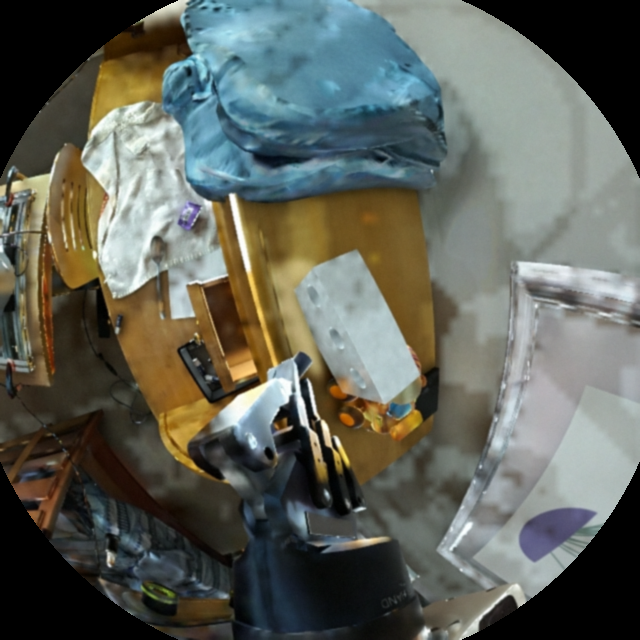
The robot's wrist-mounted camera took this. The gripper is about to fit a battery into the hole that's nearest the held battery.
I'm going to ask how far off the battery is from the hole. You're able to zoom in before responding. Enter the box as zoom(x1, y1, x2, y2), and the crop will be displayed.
zoom(250, 300, 350, 400)
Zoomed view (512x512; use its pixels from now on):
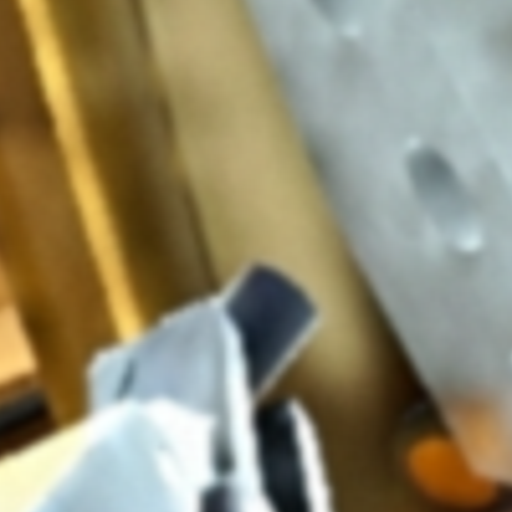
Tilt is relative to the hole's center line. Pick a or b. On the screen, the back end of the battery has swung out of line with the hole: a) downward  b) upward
a
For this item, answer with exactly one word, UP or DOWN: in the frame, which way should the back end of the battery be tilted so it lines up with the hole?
UP
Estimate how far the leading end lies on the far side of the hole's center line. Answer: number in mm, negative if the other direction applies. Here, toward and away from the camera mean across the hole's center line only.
4.7
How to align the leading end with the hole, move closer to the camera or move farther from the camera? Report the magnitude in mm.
Closer, 4.7 mm
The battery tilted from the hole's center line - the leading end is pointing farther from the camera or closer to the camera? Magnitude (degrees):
Farther, 7.2 degrees
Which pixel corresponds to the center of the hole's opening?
(442, 195)
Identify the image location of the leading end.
(285, 291)
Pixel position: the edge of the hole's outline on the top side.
(410, 142)
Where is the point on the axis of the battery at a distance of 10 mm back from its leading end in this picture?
(247, 338)
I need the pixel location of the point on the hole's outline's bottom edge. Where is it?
(474, 249)
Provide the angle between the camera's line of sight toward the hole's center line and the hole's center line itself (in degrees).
68.0 degrees
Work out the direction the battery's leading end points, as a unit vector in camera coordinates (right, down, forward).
[0.57, -0.68, 0.47]
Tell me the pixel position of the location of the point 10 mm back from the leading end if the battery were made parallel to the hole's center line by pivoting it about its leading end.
(231, 322)
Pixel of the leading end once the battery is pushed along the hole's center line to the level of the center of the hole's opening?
(434, 203)
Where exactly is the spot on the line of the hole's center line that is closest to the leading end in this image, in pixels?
(290, 285)
